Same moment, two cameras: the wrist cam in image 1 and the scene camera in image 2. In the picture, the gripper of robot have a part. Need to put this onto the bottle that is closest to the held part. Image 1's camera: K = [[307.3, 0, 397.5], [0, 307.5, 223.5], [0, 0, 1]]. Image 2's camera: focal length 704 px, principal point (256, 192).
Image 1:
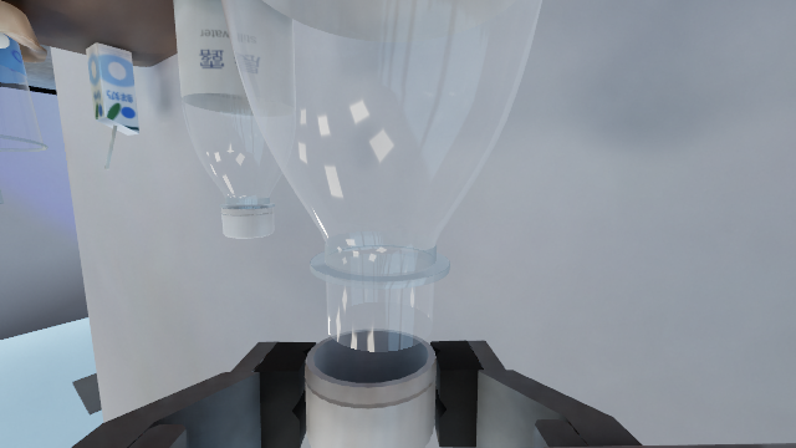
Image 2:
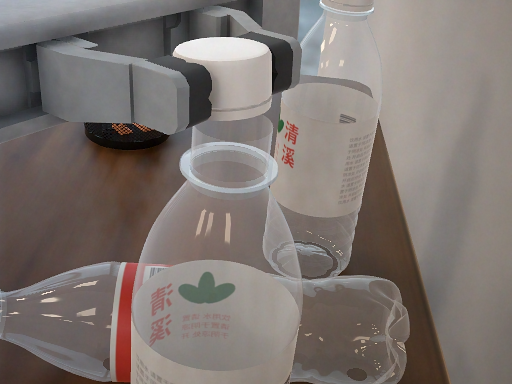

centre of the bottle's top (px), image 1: (381, 266)
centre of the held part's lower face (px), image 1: (371, 352)
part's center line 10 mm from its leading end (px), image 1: (371, 392)
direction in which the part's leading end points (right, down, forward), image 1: [0.01, -1.00, -0.03]
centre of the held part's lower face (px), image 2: (222, 104)
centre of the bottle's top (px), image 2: (229, 162)
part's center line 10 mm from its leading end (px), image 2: (222, 73)
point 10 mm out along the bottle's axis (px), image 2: (231, 135)
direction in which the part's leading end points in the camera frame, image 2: [-0.01, 0.90, 0.43]
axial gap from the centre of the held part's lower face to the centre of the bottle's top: 20.5 mm
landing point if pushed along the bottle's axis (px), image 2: (218, 160)
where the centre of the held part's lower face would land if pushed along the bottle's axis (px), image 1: (372, 270)

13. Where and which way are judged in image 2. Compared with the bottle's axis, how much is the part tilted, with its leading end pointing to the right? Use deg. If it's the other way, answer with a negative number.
5.2

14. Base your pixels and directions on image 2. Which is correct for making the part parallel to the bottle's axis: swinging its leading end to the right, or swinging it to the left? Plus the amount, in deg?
5.2° left

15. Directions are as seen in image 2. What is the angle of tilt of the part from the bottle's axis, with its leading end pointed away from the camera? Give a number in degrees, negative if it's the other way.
-4.9

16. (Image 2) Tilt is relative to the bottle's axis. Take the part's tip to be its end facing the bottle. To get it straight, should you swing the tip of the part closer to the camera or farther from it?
farther
